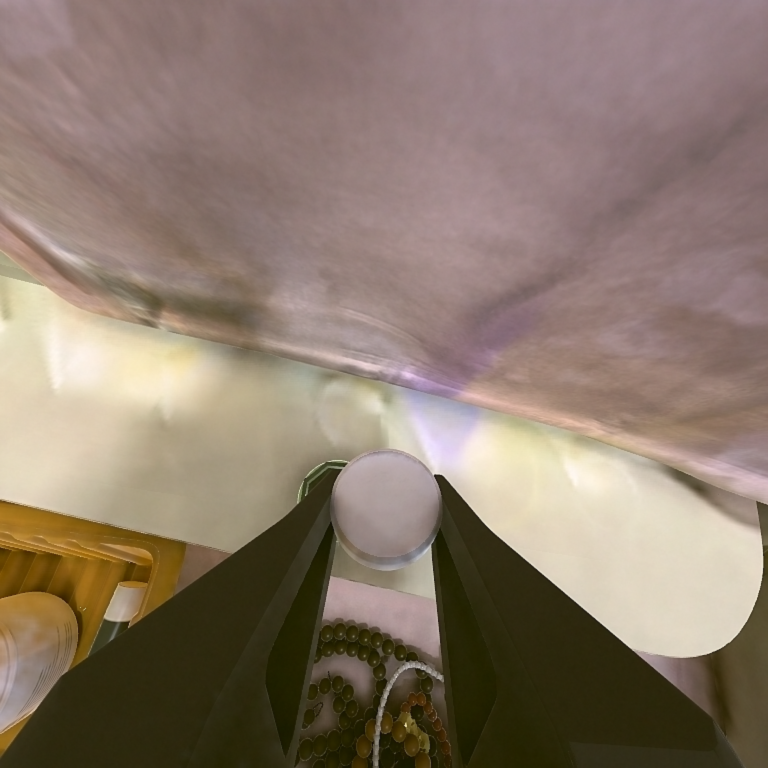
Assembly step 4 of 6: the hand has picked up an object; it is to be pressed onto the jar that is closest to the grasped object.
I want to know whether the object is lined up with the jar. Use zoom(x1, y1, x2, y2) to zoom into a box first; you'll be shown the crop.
zoom(220, 380, 480, 640)
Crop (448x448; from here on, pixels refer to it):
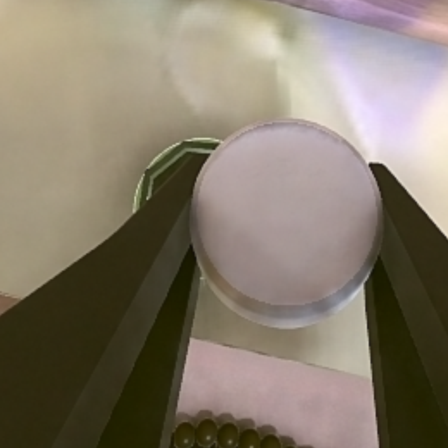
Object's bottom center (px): [285, 223]
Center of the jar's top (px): [200, 203]
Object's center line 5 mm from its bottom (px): [286, 213]
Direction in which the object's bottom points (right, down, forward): [-0.03, 0.63, 0.78]
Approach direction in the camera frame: [-0.12, 0.38, 0.92]

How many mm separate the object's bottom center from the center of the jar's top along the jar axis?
Hard to tell when looking along the axis: probably 11 to 25 mm. A look from the side would help.
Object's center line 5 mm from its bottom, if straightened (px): [289, 222]
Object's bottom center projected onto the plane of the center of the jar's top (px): [272, 225]

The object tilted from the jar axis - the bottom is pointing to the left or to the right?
Right

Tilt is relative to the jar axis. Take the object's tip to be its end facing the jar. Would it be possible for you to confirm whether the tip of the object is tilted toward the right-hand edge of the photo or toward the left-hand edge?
It is tilted toward the right-hand edge.

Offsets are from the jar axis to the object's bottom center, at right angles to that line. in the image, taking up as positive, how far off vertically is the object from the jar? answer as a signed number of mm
-4.3 mm

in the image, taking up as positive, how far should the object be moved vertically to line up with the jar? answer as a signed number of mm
+4.3 mm

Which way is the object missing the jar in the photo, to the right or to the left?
It's missing it to the right.

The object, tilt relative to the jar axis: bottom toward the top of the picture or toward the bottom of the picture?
Down

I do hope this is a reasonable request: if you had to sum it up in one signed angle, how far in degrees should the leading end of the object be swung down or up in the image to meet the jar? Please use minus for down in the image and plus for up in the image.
+16°
